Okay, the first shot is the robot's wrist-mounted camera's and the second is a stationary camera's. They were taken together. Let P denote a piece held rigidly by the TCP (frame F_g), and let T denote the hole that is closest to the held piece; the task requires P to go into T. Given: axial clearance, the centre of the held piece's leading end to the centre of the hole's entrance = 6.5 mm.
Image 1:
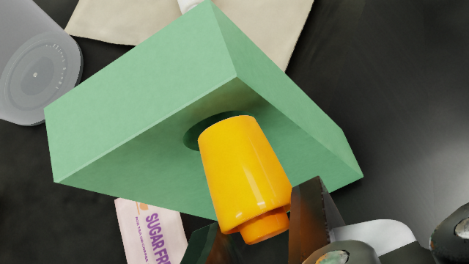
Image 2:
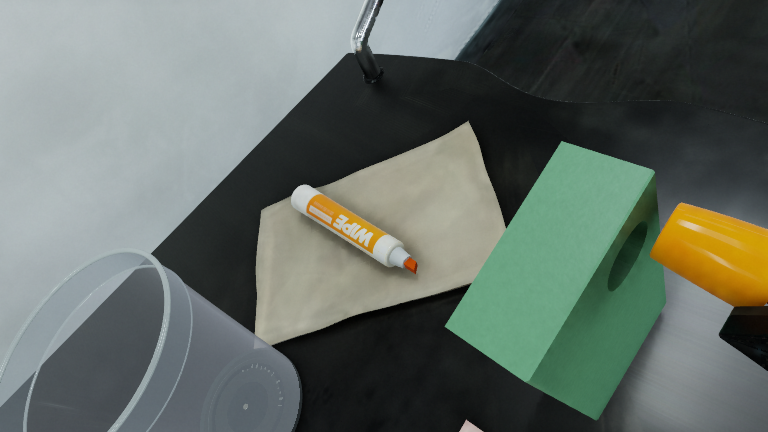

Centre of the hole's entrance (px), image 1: (220, 132)
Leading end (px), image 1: (226, 129)
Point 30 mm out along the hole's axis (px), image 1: (255, 235)
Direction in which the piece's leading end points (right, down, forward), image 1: [-0.35, -0.88, 0.32]
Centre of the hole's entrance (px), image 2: (627, 256)
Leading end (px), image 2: (664, 229)
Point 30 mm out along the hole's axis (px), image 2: (758, 313)
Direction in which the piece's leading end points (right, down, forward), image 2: [-0.74, -0.44, 0.50]
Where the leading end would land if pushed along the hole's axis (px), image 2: (636, 219)
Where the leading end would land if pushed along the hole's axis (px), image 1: (218, 107)
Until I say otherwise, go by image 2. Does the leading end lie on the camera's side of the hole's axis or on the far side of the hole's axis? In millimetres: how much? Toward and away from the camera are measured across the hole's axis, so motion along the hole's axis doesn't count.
Camera's side, 9 mm
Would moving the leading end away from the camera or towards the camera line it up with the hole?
Away
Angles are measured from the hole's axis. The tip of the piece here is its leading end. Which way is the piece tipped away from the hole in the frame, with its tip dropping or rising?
rising
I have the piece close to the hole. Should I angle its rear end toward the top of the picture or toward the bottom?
Top
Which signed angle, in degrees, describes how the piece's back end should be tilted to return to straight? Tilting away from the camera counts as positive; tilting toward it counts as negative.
-8°
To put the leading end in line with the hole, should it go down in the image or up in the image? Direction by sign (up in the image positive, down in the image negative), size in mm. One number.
-10
